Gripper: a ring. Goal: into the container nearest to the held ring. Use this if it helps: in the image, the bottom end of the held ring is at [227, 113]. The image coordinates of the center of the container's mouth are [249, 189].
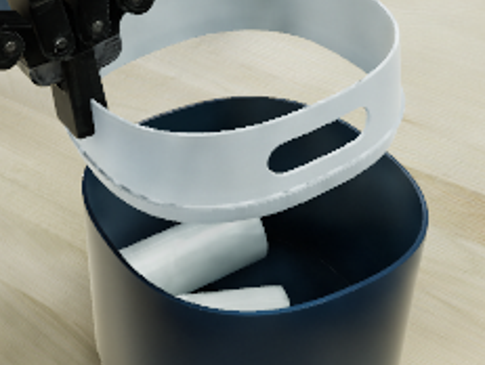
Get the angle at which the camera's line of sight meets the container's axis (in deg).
51 degrees
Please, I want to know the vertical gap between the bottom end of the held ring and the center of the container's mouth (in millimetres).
25.9 mm
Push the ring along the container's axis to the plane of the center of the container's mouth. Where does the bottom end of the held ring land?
[226, 162]
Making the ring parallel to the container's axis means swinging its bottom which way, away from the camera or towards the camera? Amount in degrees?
towards, 1 degree
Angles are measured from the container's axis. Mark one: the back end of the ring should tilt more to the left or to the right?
right
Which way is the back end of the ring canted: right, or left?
It's canted left.
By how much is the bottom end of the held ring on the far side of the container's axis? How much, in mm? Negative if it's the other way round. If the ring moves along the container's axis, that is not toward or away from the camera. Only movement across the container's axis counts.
18.0
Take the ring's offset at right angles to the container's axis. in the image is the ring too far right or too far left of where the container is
too far left
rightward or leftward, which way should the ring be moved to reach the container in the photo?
rightward
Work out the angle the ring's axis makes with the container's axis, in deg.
6 degrees
